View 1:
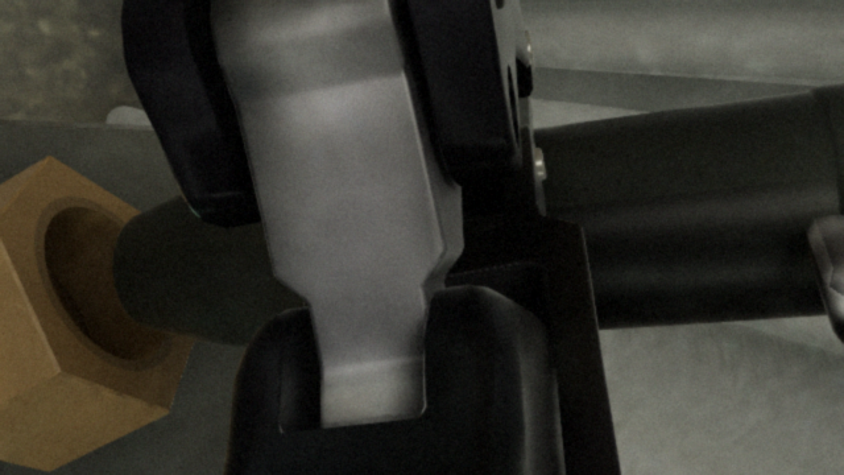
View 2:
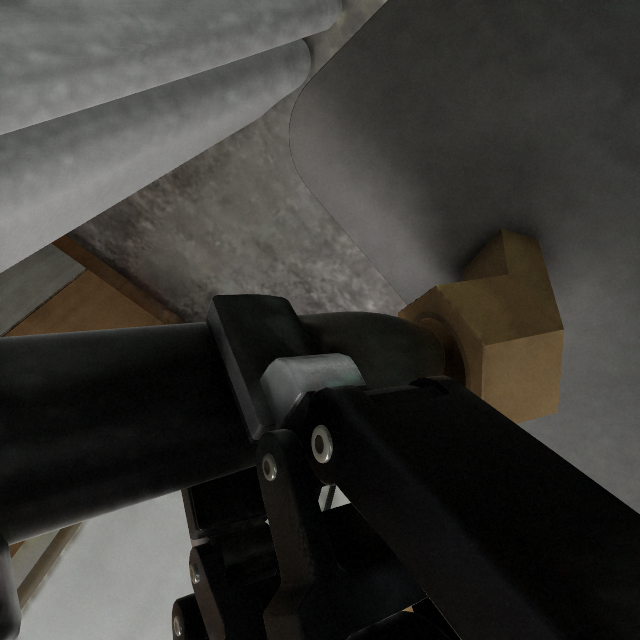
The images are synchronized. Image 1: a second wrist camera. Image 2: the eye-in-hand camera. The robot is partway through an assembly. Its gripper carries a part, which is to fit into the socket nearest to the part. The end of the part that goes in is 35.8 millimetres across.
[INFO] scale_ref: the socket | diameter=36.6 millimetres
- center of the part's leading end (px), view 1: [143, 271]
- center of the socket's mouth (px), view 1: [110, 282]
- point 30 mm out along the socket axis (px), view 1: [223, 220]
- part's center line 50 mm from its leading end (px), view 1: [356, 249]
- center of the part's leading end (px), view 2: [419, 356]
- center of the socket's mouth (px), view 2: [434, 365]
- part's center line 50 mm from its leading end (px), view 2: [316, 377]
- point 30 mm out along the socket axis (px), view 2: [363, 381]
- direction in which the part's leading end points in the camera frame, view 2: [0.77, -0.07, 0.64]
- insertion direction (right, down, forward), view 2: [0.93, -0.15, 0.33]
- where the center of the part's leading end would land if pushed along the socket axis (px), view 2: [431, 354]
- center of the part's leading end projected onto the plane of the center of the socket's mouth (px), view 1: [123, 282]

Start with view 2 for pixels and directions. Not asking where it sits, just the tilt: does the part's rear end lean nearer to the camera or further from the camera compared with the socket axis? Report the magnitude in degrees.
nearer, 20 degrees

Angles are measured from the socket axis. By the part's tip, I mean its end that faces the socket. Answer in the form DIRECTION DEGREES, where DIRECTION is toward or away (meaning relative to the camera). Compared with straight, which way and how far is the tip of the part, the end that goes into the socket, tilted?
away 20

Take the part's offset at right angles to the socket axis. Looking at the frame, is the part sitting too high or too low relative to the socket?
Too high

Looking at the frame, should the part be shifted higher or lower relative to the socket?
Lower
